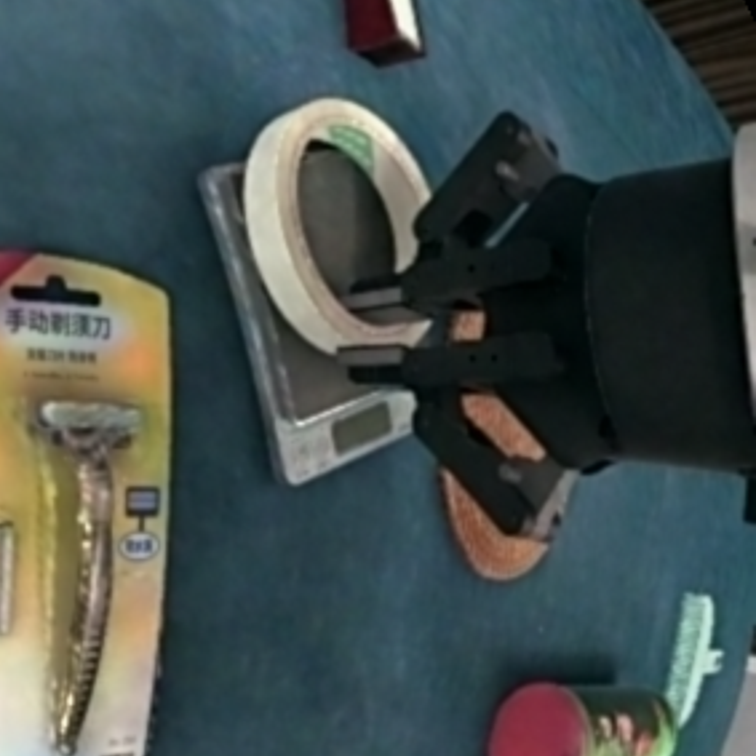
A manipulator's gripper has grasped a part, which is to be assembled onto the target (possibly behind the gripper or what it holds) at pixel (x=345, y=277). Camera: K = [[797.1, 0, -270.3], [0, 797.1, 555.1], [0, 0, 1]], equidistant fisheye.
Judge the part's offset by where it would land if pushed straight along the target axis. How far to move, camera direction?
5 mm away from the camera.
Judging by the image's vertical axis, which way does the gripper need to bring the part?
Down
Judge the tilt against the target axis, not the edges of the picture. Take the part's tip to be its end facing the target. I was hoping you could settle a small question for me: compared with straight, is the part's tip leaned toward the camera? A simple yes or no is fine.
No
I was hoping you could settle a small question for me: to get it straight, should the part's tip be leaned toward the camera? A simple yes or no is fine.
Yes
